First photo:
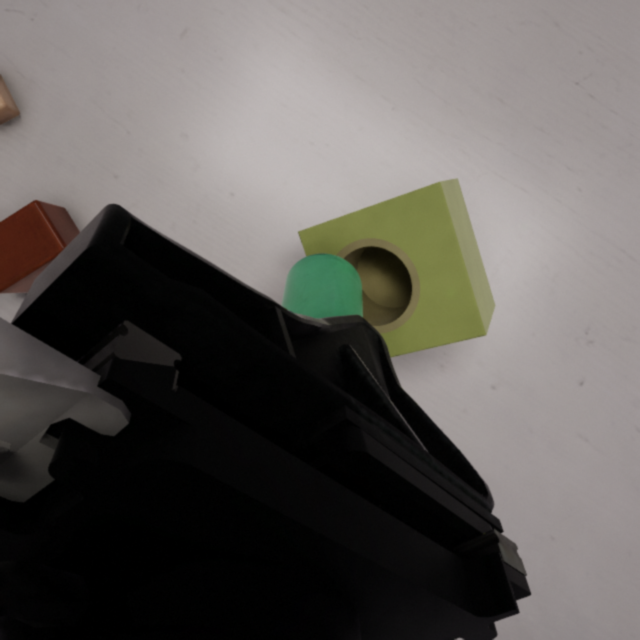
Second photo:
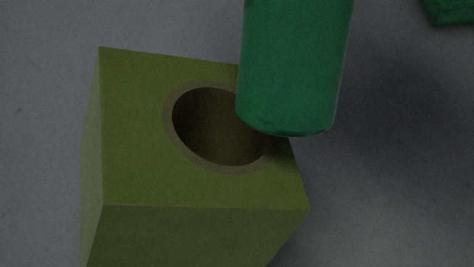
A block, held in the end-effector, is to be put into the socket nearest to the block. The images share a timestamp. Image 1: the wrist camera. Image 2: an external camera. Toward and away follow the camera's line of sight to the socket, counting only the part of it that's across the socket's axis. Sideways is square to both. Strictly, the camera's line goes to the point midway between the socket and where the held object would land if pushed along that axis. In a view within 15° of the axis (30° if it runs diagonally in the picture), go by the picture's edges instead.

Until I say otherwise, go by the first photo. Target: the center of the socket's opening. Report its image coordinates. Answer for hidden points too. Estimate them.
(372, 286)
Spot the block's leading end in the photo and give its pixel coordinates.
(323, 285)
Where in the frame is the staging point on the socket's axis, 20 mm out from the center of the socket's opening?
(358, 297)
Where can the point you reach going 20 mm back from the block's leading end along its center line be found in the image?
(321, 314)
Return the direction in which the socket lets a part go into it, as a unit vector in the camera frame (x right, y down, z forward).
[0.35, -0.25, 0.90]
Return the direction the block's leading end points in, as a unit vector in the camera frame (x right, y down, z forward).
[0.04, -0.57, 0.82]
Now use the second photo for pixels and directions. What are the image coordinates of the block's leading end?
(283, 117)
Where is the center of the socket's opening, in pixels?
(221, 124)
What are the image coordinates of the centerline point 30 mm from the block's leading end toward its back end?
(296, 19)
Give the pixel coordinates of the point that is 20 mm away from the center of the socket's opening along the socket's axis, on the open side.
(242, 80)
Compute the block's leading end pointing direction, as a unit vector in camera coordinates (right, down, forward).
[-0.08, 0.90, 0.44]
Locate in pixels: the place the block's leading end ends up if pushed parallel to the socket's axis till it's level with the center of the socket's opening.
(266, 145)
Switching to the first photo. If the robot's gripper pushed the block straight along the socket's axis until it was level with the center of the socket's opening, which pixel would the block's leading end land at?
(335, 279)
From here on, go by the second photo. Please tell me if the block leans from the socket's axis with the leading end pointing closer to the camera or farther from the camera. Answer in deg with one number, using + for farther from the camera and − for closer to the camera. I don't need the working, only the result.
-16
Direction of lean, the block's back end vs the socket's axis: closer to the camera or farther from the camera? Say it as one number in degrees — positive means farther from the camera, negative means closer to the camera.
+16
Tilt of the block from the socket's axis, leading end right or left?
Right
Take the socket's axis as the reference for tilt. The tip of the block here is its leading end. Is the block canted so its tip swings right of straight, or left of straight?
Right
